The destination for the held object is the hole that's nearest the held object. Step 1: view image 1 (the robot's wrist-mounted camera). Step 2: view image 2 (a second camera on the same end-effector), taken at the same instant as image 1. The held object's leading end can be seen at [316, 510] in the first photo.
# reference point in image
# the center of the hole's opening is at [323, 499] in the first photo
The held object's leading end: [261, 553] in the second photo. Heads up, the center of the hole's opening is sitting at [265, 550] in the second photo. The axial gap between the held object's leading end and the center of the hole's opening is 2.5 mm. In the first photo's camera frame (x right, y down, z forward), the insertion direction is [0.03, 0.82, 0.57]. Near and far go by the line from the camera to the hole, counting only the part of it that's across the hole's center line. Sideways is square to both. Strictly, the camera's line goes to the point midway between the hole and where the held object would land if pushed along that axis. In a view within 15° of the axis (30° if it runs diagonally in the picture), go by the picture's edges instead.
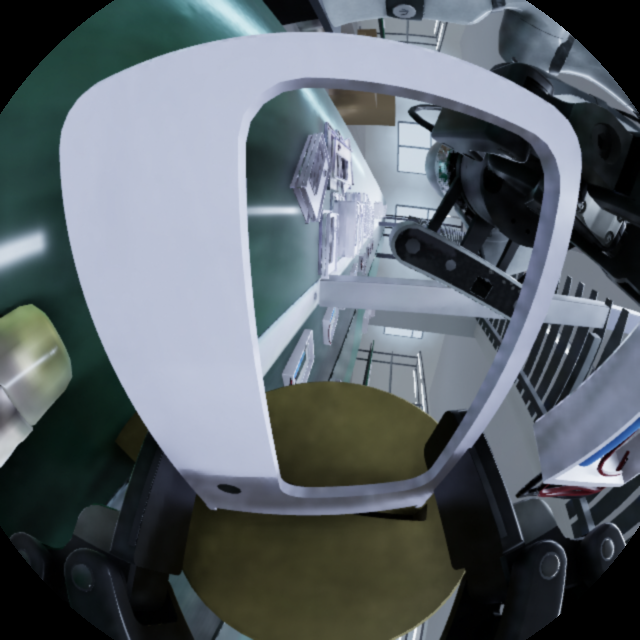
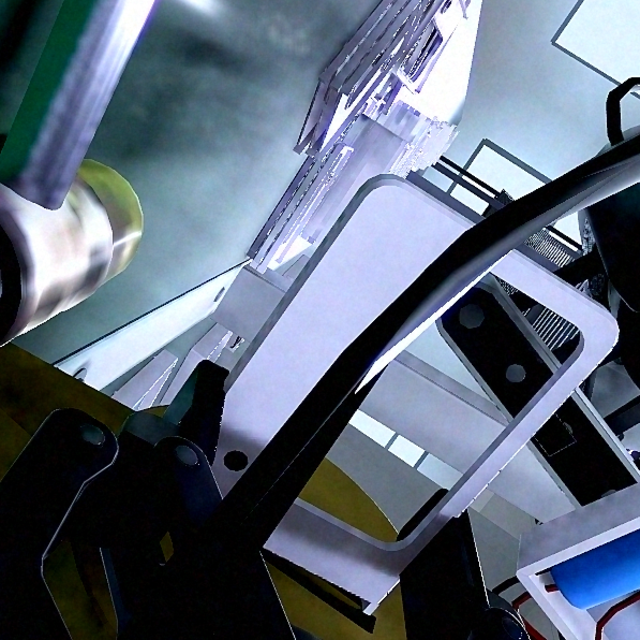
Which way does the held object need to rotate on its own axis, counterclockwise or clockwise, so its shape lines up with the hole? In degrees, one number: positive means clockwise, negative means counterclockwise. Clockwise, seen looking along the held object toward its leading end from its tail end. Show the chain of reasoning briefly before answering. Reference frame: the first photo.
Across its leading end, its midline runs from [211, 502] to [419, 500]
Matched to the hole, that would run from [219, 479] to [421, 524]
So it's rolled about 16° counterclockwise
Answer: +16
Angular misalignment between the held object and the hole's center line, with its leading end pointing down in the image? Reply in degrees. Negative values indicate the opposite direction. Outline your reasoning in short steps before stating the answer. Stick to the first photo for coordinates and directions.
Leading end at [316, 510]
50 mm back along its center line: [322, 413]
If it were straight, that would be at [301, 433]
The difference has a component of 20.9 px up in the image
At about 5.35 px/mm, that's 20.9 / 5.35 = 3.9 mm
Its tail end leans asin(3.9 / 50) = 4° that way, so its leading end points down in the image
Answer: +4
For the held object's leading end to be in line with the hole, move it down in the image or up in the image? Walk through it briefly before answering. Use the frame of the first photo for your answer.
Leading end at [316, 510], hole at [323, 499]
Gap along the axis ≈ 2.5 mm
Pushed straight in, it lands at [316, 512]
Its miss has a component of 12.4 px down in the image
Scale that way ≈ 2.82 px/mm
Offset = 12.4 / 2.82 = 4.4 mm
Answer: Up
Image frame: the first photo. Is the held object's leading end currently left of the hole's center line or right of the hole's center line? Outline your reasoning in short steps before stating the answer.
Leading end at [316, 510], hole at [323, 499]
Gap along the axis ≈ 2.5 mm
Pushed straight in, it lands at [316, 512]
Its miss has a component of 7.1 px left
Scale that way ≈ 3.17 px/mm
Offset = 7.1 / 3.17 = 2.2 mm
Answer: Left
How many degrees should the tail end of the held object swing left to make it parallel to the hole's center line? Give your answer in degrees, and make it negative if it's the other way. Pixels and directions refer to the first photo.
+3
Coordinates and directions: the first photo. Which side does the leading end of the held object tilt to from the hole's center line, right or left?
Left
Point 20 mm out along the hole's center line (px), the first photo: [322, 479]
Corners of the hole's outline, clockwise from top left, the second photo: [165, 469], [376, 617], [372, 635], [155, 482]
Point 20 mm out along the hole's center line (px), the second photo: [303, 500]
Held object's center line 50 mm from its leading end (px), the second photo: [375, 412]
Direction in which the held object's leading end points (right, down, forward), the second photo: [-0.53, 0.77, 0.37]
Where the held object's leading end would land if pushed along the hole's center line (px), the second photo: [256, 559]
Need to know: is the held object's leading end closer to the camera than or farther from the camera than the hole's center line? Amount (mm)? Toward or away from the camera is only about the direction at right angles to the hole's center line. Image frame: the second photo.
Closer, 4.9 mm
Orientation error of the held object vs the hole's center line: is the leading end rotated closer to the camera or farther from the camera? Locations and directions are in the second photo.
Closer
